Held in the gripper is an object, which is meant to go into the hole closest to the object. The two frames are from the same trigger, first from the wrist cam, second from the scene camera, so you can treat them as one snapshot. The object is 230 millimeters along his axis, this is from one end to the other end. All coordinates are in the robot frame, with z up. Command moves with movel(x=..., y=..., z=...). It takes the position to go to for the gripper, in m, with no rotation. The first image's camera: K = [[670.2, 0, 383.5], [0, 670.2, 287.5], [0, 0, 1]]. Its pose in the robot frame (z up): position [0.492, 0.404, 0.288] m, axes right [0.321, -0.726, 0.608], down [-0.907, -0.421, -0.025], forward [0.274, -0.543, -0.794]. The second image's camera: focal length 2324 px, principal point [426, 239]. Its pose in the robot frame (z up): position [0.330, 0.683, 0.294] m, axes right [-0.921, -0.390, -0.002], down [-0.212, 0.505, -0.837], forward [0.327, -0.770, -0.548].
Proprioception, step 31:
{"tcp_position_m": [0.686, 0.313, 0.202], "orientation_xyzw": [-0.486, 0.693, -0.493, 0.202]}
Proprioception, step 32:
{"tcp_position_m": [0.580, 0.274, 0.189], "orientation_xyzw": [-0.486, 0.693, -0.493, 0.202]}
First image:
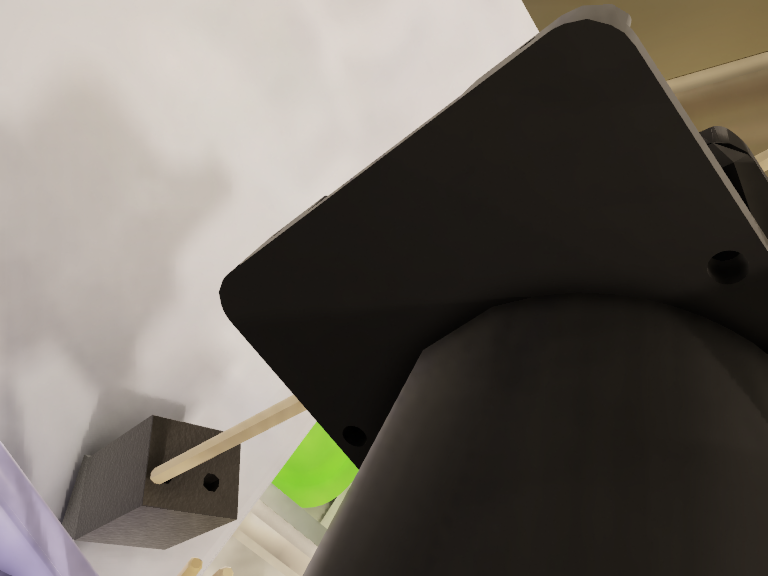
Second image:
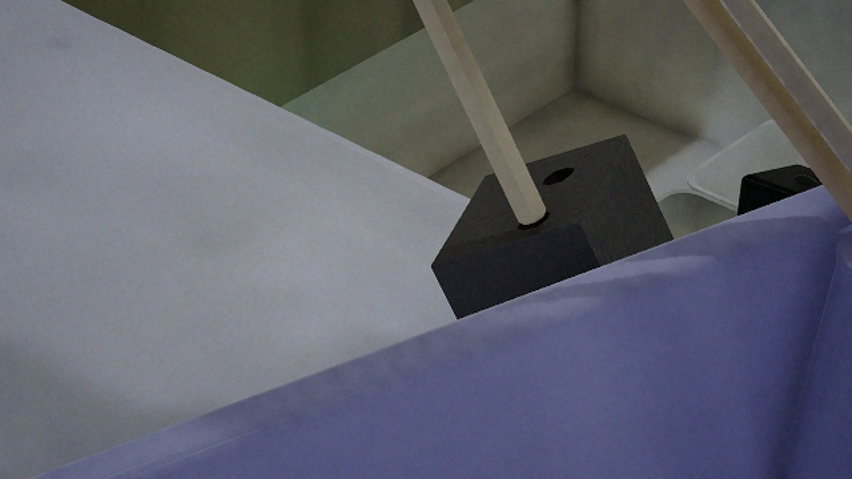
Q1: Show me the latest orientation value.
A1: [-0.486, 0.693, -0.493, 0.202]
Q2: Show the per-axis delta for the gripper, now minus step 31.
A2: [-0.106, -0.039, -0.013]
